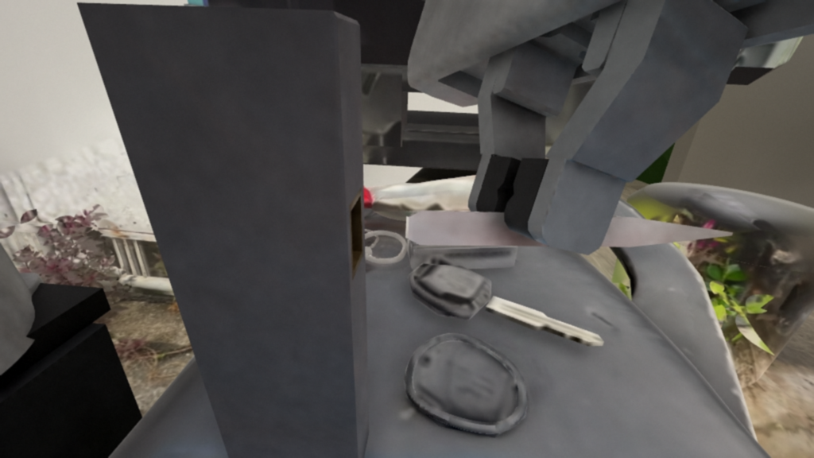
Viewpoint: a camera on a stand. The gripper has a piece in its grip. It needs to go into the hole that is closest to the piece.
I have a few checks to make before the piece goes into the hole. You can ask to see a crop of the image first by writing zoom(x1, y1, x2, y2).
zoom(290, 80, 550, 340)
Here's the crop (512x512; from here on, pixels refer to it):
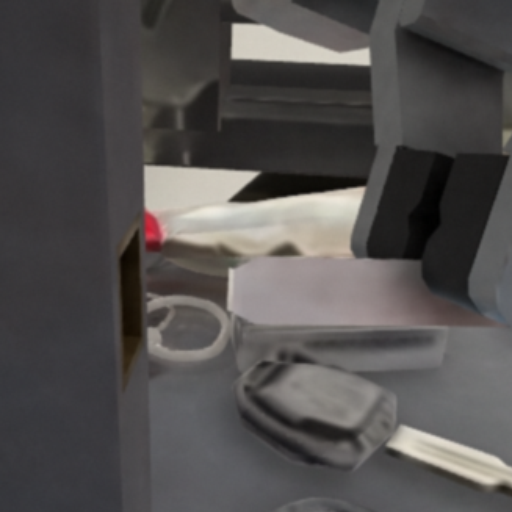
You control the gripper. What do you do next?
Tilt the piece's rear end 3° toward the bottom of the picture and 23° to the near side, pivoting on its leading end. Turn it 21° counterclockwise, as seen from its rear end. Shift the piece 2.2 mm toward the bottom of the picture and 6.9 mm to the near side. Then guide it straight in.
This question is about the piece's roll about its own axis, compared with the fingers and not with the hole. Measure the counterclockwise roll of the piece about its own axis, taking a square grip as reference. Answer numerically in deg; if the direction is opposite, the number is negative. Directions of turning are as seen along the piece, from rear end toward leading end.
-7
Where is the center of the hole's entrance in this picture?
(131, 301)
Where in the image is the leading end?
(230, 289)
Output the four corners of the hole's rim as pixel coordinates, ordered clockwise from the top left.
(138, 226), (141, 337), (124, 377), (119, 257)
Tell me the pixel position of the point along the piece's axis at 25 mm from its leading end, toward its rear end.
(413, 292)
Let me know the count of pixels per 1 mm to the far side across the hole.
2.0
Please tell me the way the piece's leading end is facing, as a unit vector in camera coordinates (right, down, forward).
[-0.95, -0.01, -0.32]
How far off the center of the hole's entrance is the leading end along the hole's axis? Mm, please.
10.1 mm
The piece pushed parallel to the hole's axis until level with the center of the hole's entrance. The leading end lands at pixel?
(145, 283)
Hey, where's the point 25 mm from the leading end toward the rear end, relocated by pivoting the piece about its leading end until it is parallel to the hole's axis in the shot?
(447, 306)
